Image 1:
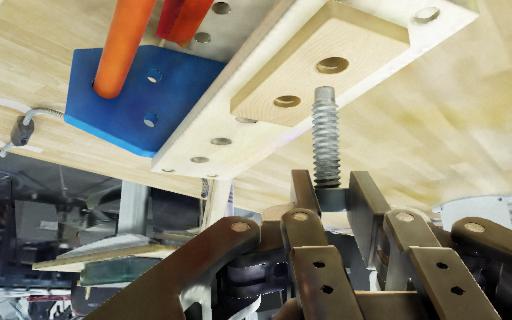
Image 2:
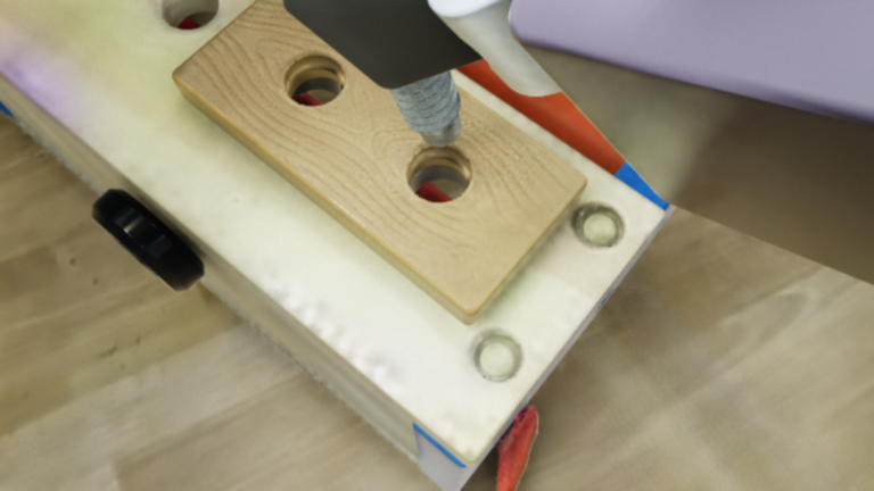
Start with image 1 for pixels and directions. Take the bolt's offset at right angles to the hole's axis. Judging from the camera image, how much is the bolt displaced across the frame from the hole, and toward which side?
4.2 mm toward the left
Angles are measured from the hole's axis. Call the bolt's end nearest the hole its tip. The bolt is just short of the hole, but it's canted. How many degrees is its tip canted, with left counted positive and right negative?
-3°
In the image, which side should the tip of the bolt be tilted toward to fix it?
Left
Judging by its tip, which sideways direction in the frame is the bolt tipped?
Right
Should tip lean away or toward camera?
away
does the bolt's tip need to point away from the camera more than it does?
yes
